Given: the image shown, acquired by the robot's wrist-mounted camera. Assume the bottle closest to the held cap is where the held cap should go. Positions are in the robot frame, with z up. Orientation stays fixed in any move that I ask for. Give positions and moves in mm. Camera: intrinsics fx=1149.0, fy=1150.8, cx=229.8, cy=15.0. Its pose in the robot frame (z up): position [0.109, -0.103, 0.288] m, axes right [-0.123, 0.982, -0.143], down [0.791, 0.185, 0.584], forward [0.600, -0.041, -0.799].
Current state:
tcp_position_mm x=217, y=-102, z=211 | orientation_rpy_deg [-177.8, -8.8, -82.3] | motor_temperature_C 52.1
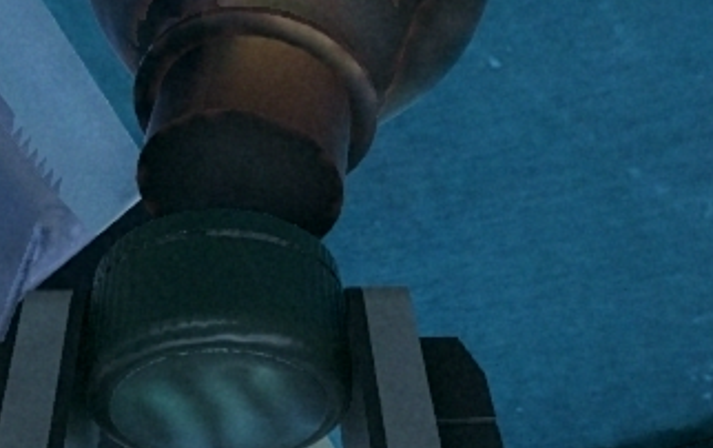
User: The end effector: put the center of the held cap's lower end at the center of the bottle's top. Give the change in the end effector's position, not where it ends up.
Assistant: x=-6, y=0, z=-10
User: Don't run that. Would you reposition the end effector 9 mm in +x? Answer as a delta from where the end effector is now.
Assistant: x=9, y=0, z=0
